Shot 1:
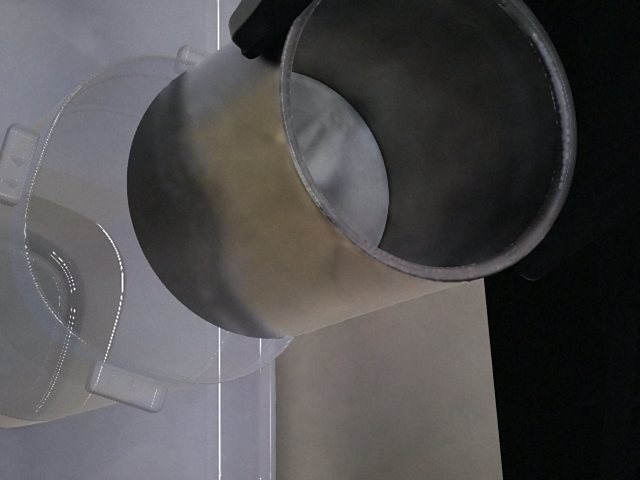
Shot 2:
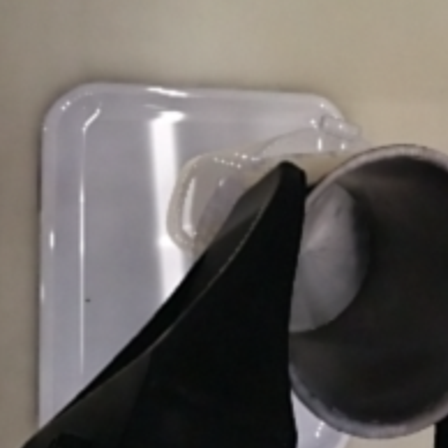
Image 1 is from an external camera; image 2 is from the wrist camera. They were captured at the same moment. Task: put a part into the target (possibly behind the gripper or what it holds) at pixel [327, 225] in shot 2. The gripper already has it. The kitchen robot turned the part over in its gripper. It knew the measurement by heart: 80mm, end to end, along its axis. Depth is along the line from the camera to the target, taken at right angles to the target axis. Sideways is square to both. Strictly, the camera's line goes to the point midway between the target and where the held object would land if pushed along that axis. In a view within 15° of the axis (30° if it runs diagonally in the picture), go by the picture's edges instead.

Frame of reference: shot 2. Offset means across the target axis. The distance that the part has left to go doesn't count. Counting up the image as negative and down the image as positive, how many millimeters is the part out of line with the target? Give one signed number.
+11.6 mm
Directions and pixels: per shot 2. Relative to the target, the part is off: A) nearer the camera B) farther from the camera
A
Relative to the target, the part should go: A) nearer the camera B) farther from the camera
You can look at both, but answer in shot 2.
B
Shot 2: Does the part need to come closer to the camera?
No.
